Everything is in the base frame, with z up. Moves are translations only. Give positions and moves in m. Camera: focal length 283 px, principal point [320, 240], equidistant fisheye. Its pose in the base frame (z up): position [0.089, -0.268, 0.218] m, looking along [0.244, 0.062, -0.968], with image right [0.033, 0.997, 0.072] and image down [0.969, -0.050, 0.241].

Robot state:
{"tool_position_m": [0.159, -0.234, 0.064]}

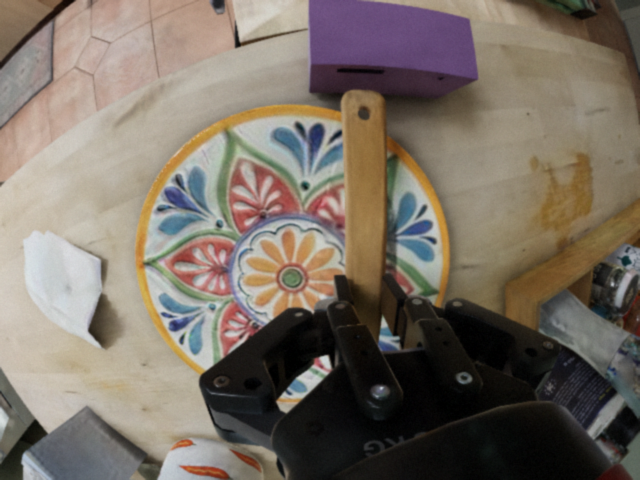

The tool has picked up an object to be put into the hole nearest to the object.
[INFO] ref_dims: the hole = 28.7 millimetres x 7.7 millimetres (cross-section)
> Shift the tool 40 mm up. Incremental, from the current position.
[0.000, 0.000, 0.040]
